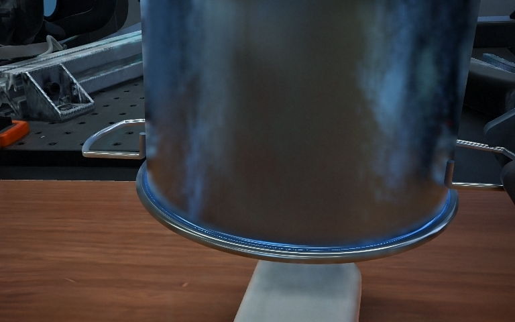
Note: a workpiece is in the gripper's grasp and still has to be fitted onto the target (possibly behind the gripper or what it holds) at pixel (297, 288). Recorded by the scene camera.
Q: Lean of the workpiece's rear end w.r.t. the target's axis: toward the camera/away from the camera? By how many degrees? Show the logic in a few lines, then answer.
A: If it were straight, the workpiece would be seen about 66° from end-on
It's seen about 65° from end-on
Its rear end leans 66 - 65 = 1° toward the camera, so its lower end points away from the camera
Final answer: Toward, 1 degree

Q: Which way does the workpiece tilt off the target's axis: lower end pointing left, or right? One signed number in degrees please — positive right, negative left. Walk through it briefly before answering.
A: Lower end at (294, 182)
50 mm back along its center line: (304, 21)
If it were straight, that would be at (289, 21)
The difference has a component of 14.8 px right
At about 3.54 px/mm, that's 14.8 / 3.54 = 4.2 mm
Its rear end leans asin(4.2 / 50) = 5° that way, so its lower end points left
Final answer: -5

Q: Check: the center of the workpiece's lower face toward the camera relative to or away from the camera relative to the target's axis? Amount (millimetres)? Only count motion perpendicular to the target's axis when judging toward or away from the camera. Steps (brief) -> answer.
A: Lower end at (294, 182), target at (297, 288)
Gap along the axis ≈ 34.9 mm
Pushed straight on, it lands at (297, 277)
Its miss has a component of 11.6 px away from the camera
Scale that way ≈ 1.69 px/mm
Offset = 11.6 / 1.69 = 6.9 mm
Final answer: Away, 6.9 mm

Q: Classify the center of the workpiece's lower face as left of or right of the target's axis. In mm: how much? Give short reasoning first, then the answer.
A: Lower end at (294, 182), target at (297, 288)
Gap along the axis ≈ 34.9 mm
Pushed straight on, it lands at (297, 277)
Its miss has a component of 0.4 px right
Scale that way ≈ 3.03 px/mm
Offset = 0.4 / 3.03 = 0.1 mm
Final answer: Right, 0.1 mm
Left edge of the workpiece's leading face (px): (139, 175)
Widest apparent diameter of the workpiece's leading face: 322 px
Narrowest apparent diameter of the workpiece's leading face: 136 px
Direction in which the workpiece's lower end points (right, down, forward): [-0.03, 0.92, 0.39]
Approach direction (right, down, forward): [0.05, 0.93, 0.37]
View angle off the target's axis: 56 degrees
